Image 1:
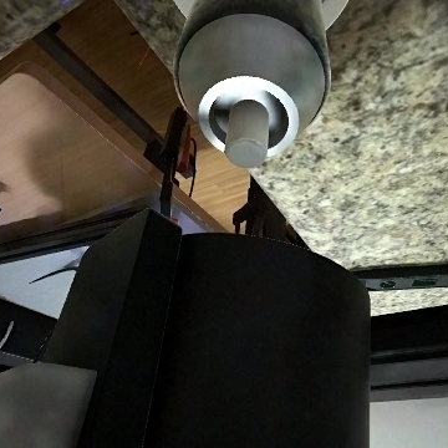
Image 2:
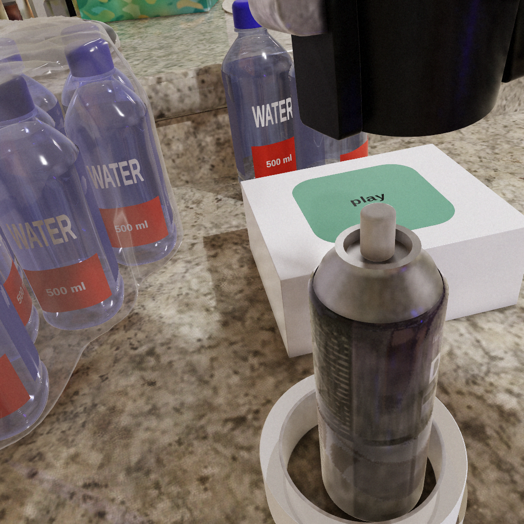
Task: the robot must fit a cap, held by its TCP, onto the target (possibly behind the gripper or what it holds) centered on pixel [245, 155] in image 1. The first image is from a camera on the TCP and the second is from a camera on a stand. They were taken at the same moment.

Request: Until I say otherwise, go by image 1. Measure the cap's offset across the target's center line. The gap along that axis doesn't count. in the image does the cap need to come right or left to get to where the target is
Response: left
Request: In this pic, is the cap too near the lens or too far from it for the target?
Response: Too far
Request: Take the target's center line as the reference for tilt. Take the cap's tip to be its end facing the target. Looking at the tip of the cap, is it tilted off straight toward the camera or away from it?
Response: Toward
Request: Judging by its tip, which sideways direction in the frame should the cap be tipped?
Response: Left
